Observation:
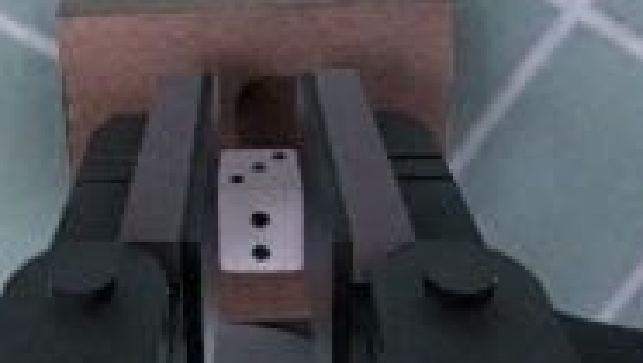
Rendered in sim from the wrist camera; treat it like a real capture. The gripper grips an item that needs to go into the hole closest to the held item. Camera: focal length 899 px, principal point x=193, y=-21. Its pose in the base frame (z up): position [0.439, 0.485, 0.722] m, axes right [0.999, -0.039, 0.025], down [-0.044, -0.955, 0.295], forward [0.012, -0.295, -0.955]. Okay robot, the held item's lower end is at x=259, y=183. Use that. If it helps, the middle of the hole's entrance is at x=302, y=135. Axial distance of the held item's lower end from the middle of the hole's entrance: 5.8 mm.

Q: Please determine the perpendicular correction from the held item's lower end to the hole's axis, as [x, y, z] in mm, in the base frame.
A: [6.3, 3.5, 0.0]
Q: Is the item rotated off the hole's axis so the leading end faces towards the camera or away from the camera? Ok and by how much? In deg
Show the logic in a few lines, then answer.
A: Leading end at x=259, y=183
10 mm back along its center line: x=260, y=229
If it were straight, that would be at x=267, y=227
The difference has a component of 0.8 px away from the camera
At about 7.47 px/mm, that's 0.8 / 7.47 = 0.1 mm
Its back end leans asin(0.1 / 10) = 1° that way, so its leading end points towards the camera
Answer: Towards, 1°
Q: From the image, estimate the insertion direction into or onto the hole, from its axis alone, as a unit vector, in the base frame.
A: [0.00, 0.00, -1.00]
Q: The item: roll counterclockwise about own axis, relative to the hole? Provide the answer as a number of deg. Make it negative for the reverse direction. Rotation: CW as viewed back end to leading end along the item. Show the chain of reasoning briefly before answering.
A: Across its leading end, its midline runs from x=215, y=184 to x=303, y=182
Matched to the hole, that would run from x=215, y=183 to x=303, y=183
So it's rolled about 1° counterclockwise
Answer: +1
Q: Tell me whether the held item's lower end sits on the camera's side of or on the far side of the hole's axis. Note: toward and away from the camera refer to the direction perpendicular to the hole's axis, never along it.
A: Far side
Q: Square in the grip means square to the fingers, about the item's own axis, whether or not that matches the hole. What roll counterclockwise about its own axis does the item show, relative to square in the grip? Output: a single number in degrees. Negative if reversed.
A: +1
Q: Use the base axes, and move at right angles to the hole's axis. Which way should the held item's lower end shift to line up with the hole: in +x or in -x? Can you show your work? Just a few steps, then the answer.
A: Move right ≈ 6.9 mm, along [0.98, 0.20, 0.00]
Move away from the camera ≈ -2.2 mm, along [0.20, -0.98, 0.00]
x: 6.9 × 0.98 + -2.2 × 0.2 = 6.3 mm
Answer: +x
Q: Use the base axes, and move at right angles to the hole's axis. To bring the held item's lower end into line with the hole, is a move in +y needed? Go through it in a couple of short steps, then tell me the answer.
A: Move right ≈ 6.9 mm, along [0.98, 0.20, 0.00]
Move away from the camera ≈ -2.2 mm, along [0.20, -0.98, 0.00]
y: 6.9 × 0.2 + -2.2 × -0.98 = 3.5 mm
Answer: Yes
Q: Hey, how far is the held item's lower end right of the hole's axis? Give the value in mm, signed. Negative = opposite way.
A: -6.9
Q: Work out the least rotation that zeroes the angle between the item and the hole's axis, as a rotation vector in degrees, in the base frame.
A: [-2, 5, 0]
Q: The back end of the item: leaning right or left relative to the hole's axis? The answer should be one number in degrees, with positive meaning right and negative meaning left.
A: -5
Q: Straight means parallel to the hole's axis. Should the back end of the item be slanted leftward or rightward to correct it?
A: It should be slanted rightward.
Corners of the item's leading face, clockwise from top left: x=213, y=145, x=302, y=143, x=303, y=220, x=217, y=221
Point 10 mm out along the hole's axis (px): x=313, y=172
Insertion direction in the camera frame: [-0.02, -0.29, 0.96]
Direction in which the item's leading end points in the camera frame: [0.05, -0.32, 0.94]
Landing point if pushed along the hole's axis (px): x=255, y=161
